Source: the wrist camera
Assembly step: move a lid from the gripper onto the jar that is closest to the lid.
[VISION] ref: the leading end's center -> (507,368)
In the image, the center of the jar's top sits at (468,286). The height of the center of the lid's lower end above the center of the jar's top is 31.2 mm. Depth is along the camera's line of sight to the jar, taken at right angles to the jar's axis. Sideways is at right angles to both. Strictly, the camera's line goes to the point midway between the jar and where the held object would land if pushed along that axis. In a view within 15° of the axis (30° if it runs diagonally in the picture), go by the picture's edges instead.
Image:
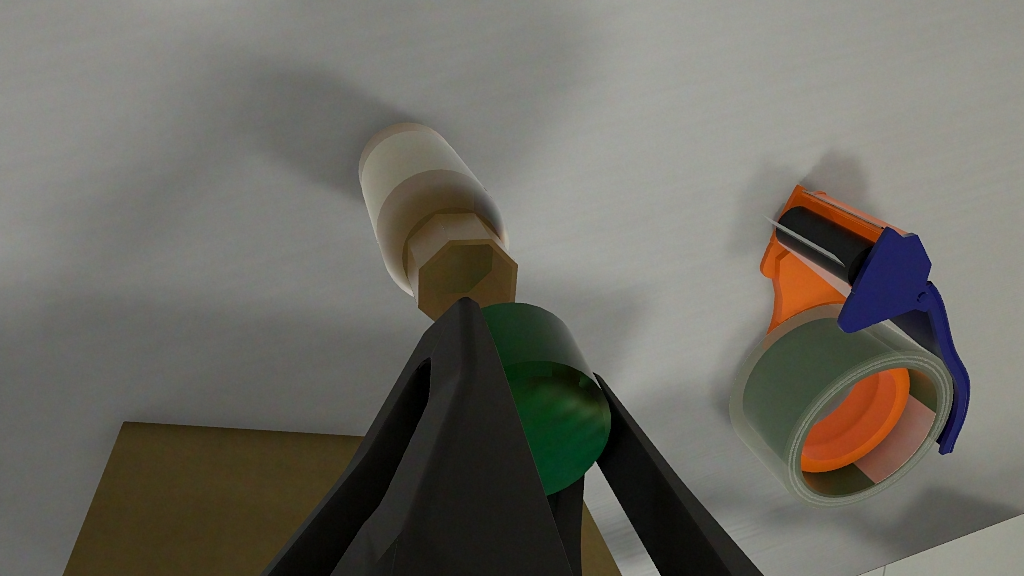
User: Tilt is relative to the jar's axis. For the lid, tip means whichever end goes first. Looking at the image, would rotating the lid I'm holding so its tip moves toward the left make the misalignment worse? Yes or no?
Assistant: No
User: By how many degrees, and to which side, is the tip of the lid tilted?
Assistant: 4.7° to the right
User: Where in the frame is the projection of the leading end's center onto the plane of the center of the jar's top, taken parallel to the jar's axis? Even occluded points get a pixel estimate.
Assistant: (474,301)
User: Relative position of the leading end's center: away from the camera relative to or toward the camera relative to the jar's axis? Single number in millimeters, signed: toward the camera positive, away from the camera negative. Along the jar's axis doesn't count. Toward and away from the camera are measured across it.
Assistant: -4.5
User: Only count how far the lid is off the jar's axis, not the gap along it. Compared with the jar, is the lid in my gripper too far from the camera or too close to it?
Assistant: It's too far from the camera.
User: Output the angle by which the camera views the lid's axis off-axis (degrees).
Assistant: 35.6°
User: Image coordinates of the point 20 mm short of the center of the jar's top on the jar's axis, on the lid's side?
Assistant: (487,326)
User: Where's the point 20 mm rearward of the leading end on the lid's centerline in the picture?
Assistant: (526,429)
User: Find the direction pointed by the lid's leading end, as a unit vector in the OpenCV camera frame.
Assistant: [-0.19, -0.45, 0.87]
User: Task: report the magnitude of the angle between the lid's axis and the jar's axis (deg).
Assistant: 4.9°
